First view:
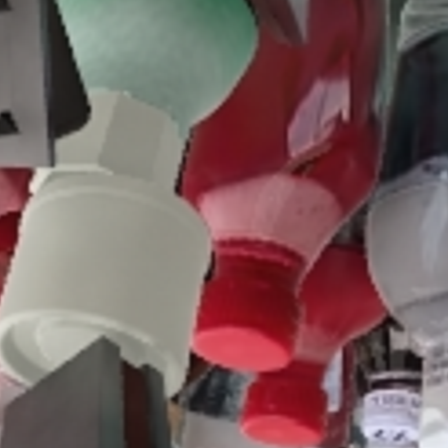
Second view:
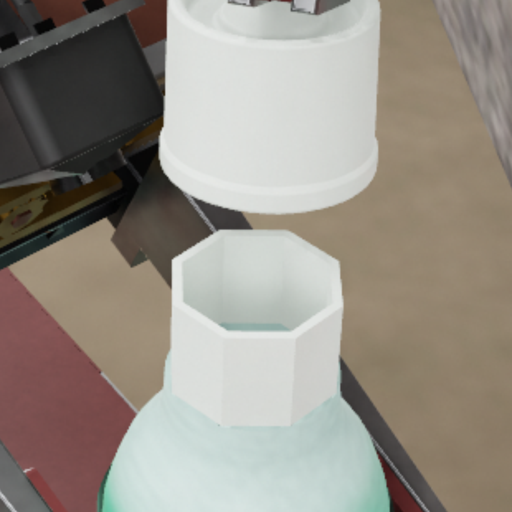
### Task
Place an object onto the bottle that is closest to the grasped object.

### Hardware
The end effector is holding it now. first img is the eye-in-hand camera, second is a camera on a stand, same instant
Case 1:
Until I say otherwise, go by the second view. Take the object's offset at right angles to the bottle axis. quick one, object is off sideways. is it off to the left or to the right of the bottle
to the right
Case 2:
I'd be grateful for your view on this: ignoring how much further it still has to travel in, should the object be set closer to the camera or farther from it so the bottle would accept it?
closer
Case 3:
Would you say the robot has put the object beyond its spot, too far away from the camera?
Yes
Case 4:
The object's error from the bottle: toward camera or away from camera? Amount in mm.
Away from camera, 13 mm.
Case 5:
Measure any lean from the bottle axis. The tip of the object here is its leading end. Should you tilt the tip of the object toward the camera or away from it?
away
